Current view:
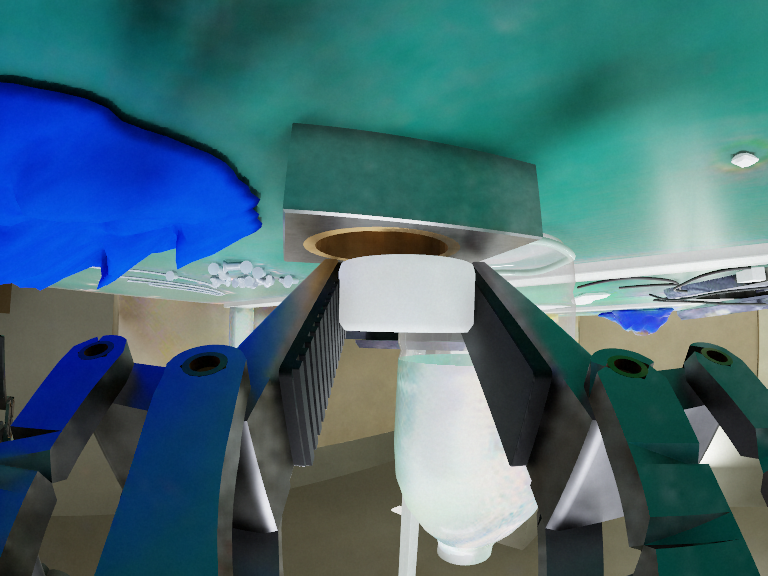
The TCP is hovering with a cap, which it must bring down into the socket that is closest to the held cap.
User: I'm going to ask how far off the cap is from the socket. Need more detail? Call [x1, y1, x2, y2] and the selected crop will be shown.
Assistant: [240, 130, 580, 470]
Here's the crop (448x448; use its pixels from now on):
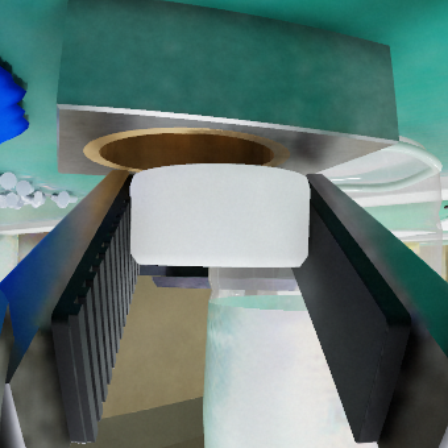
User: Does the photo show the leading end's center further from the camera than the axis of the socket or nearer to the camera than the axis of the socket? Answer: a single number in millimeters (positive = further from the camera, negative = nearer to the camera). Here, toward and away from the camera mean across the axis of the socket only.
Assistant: -4
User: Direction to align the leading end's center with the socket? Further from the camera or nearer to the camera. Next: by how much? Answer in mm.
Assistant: Further, 4 mm
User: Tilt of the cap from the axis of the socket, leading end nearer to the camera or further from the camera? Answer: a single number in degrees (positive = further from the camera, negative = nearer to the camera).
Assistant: -1
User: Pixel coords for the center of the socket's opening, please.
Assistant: (186, 156)
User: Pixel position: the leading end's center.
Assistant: (220, 180)
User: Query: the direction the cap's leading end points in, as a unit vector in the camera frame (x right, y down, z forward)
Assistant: [0.02, -0.99, 0.11]
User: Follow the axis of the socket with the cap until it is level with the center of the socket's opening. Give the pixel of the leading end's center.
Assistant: (220, 153)
